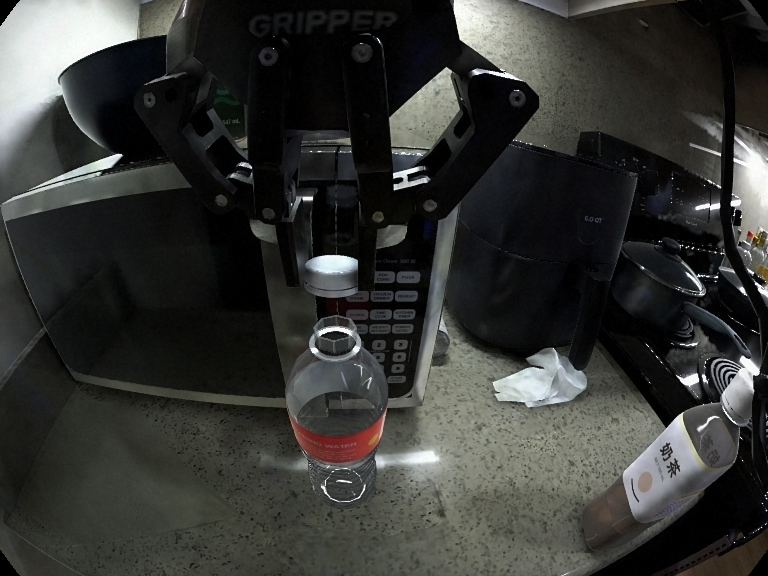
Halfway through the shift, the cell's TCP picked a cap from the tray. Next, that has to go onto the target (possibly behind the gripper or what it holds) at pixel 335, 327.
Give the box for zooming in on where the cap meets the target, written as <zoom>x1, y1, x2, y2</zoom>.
<zoom>290, 260, 430, 400</zoom>
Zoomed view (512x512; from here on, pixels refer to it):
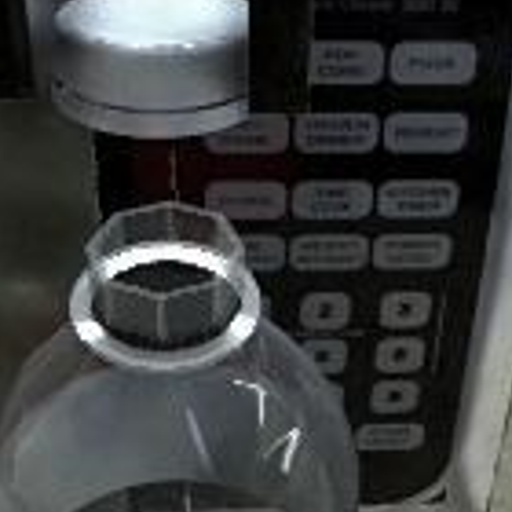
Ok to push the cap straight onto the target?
Not yet. Tilt the cap's tail end 7.6° towards the camera, pivoting on its leading end. Then guide it straight on.
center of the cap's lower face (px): (158, 94)
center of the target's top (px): (164, 247)
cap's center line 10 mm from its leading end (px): (157, 23)
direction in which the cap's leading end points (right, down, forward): [-0.05, 0.92, 0.40]
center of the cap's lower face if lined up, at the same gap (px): (159, 94)
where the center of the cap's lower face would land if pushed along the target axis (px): (163, 248)
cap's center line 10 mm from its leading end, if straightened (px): (156, 27)
